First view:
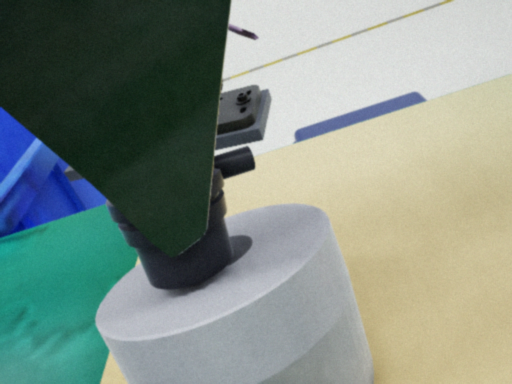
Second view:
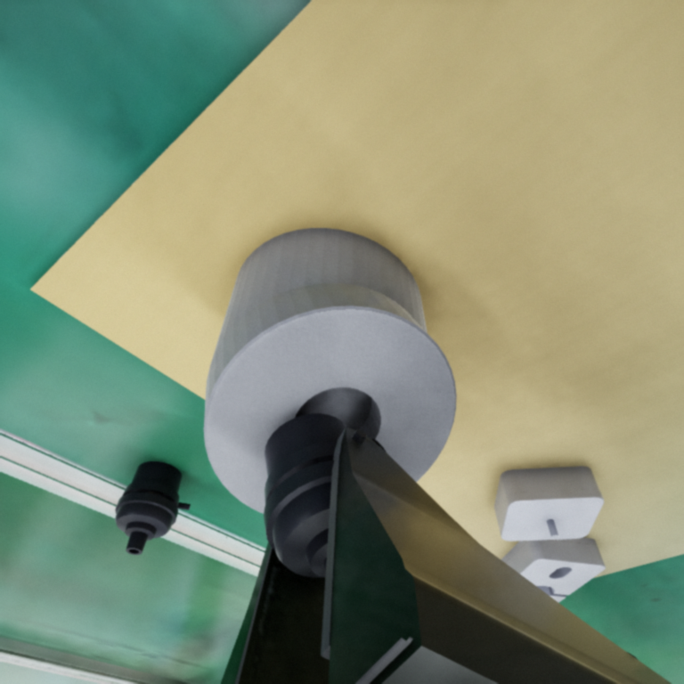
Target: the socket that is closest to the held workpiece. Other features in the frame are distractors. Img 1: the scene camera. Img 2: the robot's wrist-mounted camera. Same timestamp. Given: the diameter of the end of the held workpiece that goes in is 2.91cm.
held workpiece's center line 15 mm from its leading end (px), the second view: x=319, y=482
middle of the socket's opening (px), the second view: x=337, y=426
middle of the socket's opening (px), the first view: x=212, y=256
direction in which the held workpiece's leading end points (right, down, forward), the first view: [0.25, 0.92, 0.30]

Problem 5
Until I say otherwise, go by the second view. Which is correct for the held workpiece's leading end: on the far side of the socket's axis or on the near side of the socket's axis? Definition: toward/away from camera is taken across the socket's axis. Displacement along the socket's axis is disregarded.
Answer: far side

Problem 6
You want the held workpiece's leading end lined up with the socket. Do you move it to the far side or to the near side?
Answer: near side

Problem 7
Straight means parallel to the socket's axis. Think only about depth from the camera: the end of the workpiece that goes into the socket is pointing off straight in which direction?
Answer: Toward the camera

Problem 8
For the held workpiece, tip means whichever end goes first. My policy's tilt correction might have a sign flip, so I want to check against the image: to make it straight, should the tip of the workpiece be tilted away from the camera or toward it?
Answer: The tip should be tilted away from the camera.
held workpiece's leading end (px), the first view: x=191, y=264
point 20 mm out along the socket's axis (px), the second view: x=351, y=466
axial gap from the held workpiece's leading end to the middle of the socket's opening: 4 mm
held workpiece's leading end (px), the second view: x=308, y=447
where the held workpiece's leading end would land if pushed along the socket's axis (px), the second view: x=306, y=441

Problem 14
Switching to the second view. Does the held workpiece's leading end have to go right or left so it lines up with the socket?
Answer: right

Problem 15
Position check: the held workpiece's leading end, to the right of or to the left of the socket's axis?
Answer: left
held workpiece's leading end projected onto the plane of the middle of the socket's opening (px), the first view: x=195, y=273
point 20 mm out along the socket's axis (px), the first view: x=189, y=205

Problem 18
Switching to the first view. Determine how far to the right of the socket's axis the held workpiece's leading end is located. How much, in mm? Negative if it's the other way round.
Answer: -8
